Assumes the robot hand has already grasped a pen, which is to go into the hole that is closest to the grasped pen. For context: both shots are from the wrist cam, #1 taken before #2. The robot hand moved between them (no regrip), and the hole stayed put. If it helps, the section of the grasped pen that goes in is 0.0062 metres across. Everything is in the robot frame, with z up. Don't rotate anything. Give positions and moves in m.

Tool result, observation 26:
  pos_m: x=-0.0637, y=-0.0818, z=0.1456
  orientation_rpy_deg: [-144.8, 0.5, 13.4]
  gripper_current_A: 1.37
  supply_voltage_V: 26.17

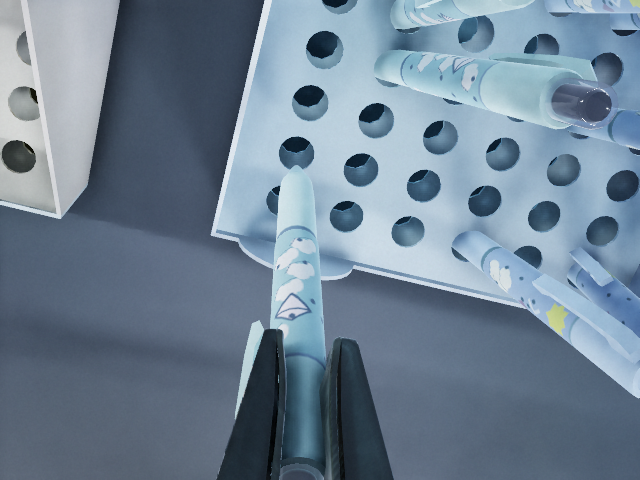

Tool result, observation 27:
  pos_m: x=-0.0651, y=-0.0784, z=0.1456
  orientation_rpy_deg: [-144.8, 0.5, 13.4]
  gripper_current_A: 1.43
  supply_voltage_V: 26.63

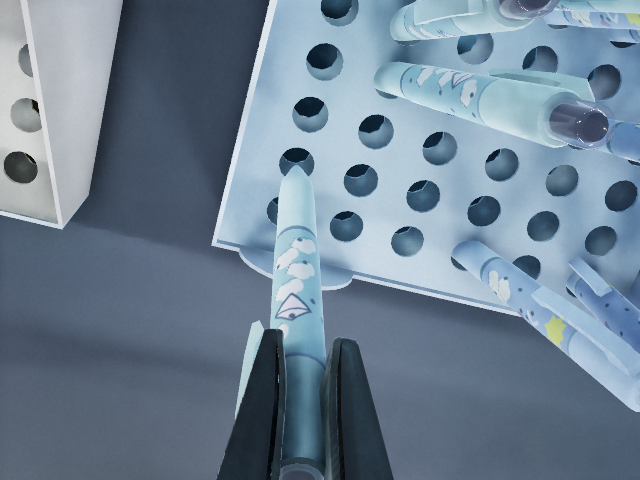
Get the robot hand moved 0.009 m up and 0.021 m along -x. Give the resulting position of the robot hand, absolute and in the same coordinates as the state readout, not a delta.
x=-0.0861, y=-0.0784, z=0.1546

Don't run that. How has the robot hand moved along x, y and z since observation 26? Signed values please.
x=-0.0014, y=0.0034, z=0.0000
